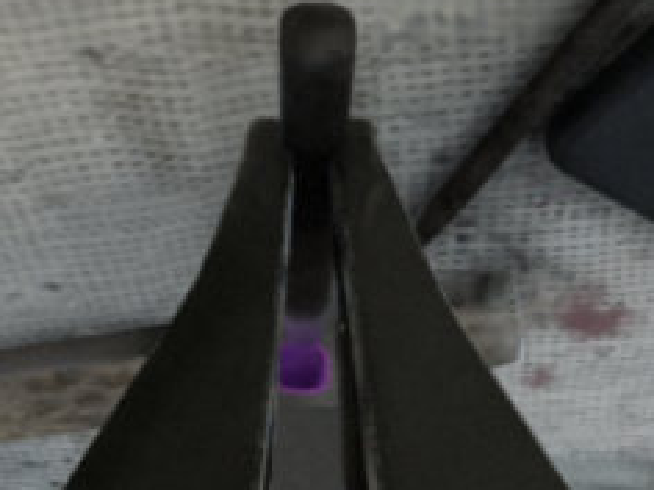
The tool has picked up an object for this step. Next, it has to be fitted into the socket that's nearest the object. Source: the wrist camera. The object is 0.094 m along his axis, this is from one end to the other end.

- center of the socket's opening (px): [300, 367]
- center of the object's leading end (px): [303, 341]
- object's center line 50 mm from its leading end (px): [308, 217]
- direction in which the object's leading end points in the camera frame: [-0.06, 0.63, 0.77]
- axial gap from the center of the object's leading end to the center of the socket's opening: 4.8 mm
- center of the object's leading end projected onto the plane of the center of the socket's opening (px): [300, 354]
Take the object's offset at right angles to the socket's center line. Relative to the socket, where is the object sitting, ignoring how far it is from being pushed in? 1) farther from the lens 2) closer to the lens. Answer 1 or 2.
1
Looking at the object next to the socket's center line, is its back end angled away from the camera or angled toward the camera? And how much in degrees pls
toward, 13°
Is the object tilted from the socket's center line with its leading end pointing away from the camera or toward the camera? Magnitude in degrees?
away, 13°
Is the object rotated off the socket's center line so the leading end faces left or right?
right
